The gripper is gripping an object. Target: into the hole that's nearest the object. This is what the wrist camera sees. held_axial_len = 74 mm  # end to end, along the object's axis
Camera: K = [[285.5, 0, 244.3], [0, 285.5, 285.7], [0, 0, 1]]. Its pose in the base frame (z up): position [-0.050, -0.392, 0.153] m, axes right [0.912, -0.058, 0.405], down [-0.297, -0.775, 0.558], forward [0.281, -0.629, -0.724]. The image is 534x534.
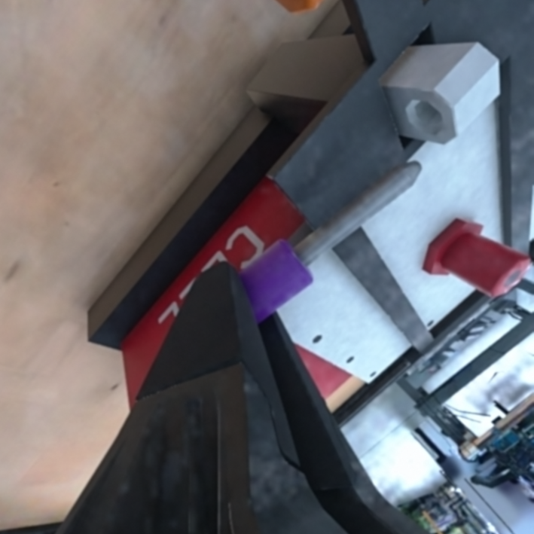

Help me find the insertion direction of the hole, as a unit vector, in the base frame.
[0.77, 0.63, 0.01]

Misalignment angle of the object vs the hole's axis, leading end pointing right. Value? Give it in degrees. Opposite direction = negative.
8

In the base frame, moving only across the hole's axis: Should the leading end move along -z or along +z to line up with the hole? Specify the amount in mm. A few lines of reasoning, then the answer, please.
Move right ≈ -6.6 mm, along [0.42, -0.52, 0.74]
Move farther from the camera ≈ 5.3 mm, along [0.47, -0.57, -0.67]
z: -6.6 × 0.74 + 5.3 × -0.67 = -8.4 mm
Final answer: 8.4 mm -z

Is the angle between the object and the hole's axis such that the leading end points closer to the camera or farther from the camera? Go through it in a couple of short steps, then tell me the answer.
If it were straight, the object would be seen about 65° from end-on
It's seen about 70° from end-on
Its rear end leans 70 - 65 = 5° farther from the camera, so its leading end points closer to the camera
Final answer: closer

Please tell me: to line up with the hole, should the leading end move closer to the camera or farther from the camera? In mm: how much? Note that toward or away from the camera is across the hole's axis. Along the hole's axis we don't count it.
5.3 mm farther

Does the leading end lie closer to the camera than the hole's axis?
yes
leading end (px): (418, 164)
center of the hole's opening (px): (424, 117)
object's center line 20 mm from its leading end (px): (344, 222)
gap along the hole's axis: 10.9 mm
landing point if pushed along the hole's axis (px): (457, 124)
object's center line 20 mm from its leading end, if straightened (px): (353, 229)
